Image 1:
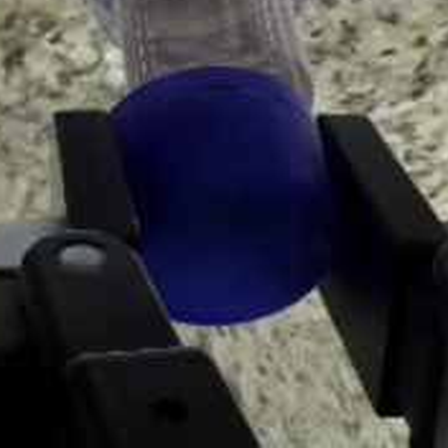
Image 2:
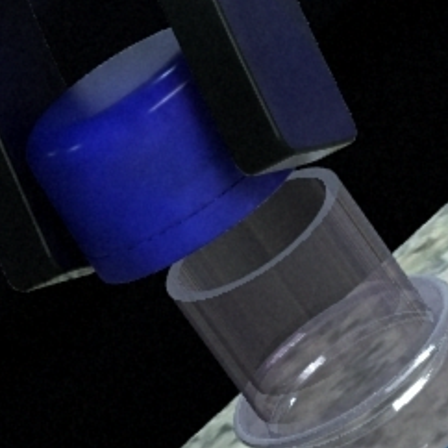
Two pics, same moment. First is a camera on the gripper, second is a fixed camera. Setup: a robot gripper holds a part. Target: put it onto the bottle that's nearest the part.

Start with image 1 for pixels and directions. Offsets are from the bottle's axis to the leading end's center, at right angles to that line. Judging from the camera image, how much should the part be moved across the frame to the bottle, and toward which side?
3.3 mm toward the right

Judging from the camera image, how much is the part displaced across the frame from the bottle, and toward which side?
3.3 mm toward the left

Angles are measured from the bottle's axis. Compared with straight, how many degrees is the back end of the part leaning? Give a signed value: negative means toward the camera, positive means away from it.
-7°
